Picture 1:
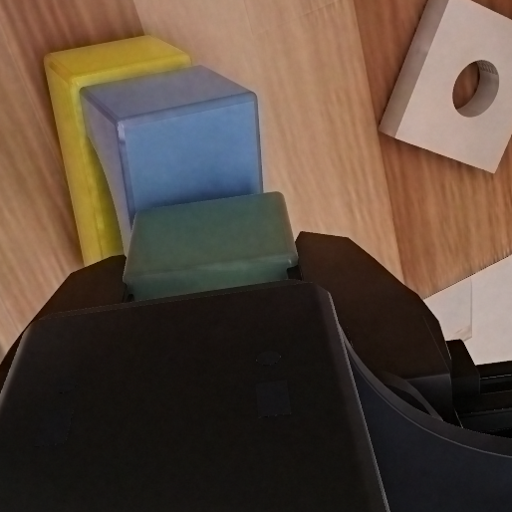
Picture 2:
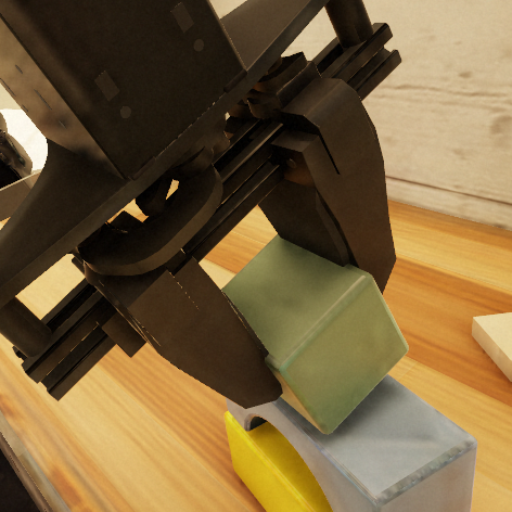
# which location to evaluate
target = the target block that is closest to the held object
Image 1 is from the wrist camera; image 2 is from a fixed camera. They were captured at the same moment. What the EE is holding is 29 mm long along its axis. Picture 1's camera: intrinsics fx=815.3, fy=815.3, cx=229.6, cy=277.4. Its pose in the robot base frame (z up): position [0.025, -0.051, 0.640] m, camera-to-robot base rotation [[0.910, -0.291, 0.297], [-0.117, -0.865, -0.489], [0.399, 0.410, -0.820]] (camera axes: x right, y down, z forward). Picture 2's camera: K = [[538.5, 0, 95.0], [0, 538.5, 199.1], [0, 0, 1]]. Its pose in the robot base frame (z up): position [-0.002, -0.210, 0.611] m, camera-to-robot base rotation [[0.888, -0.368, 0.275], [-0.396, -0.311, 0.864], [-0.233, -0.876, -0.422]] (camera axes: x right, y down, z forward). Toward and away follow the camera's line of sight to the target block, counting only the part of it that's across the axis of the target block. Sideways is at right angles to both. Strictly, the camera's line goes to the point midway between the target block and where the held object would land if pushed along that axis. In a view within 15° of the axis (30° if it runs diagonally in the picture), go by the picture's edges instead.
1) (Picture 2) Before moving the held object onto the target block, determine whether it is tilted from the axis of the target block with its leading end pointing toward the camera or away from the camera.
away

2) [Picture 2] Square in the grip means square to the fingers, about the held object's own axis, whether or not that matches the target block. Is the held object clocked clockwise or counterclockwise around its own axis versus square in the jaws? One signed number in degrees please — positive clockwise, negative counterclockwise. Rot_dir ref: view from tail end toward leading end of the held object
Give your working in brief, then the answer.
Across its leading end, its midline runs from (285, 402) to (363, 321)
Square in the fingers, that would run from (285, 402) to (362, 321)
So it's rolled about 1° clockwise
Answer: 1

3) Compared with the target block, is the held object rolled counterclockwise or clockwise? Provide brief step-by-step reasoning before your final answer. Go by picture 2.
Across its leading end, its midline runs from (285, 402) to (363, 321)
Matched to the target block, that would run from (283, 400) to (365, 322)
So it's rolled about 3° counterclockwise
Answer: counterclockwise

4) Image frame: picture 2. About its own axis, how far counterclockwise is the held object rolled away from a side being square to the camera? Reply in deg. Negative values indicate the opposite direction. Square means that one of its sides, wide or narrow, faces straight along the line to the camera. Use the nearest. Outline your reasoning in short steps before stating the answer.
Across its leading end, its midline runs from (285, 402) to (363, 321)
Square to the camera, that would run from (274, 388) to (377, 332)
So it's rolled about 19° counterclockwise
Answer: 19

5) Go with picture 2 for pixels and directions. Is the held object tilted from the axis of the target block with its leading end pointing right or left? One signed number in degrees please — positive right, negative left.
17

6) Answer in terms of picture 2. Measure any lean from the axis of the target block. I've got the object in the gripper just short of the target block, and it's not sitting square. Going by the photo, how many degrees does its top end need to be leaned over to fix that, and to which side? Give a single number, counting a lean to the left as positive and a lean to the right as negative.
-17°
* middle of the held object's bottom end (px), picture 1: (218, 263)
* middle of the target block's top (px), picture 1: (204, 247)
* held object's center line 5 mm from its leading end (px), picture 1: (219, 274)
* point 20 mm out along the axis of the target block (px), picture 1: (244, 288)
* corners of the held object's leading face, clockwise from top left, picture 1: (134, 208), (282, 187), (297, 314), (159, 332)
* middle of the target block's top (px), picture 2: (325, 382)
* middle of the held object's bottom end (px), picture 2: (324, 361)
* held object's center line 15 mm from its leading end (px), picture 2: (302, 327)
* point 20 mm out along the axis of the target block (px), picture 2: (321, 321)
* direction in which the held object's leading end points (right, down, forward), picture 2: [0.56, 0.68, 0.47]
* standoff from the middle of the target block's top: 7.4 mm
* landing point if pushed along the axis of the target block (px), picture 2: (326, 382)
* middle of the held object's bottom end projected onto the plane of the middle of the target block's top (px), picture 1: (204, 249)
